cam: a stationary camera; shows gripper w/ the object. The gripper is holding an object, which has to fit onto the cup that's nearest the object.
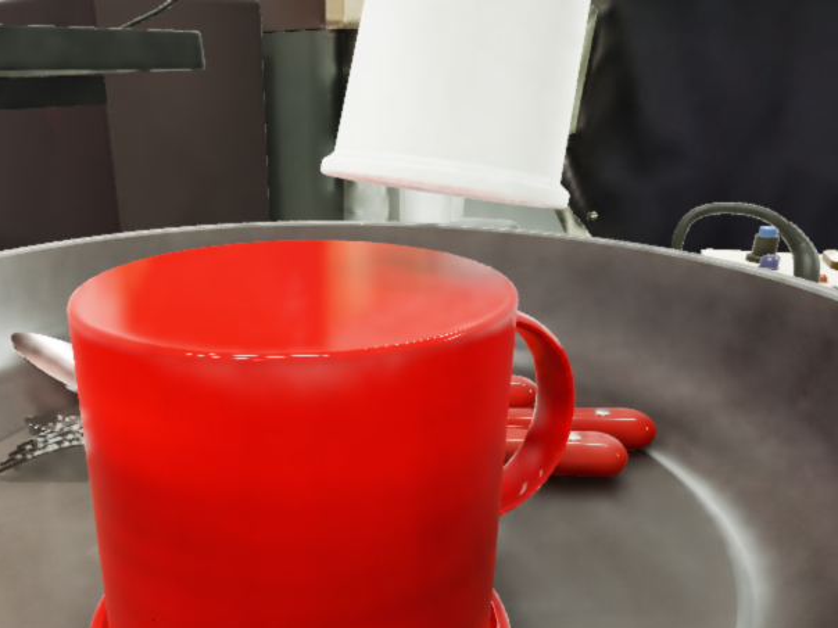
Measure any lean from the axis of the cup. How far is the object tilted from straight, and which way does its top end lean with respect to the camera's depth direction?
9 degrees, top end away from the camera

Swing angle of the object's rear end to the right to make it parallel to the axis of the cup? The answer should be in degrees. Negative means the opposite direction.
-9

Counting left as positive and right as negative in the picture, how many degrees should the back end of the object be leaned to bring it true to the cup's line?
9°

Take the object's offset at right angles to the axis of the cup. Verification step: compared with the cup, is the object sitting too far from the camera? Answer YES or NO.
YES

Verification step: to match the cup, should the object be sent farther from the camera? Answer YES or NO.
NO

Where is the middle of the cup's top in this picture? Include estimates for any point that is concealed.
(293, 282)

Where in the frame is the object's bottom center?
(440, 191)

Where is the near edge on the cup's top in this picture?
(266, 356)

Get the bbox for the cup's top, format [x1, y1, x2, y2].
[66, 239, 518, 355]

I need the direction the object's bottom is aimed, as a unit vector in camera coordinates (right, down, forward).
[-0.14, 0.96, 0.25]

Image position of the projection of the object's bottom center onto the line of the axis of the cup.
(291, 203)

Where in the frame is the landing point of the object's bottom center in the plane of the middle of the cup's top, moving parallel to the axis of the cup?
(437, 266)
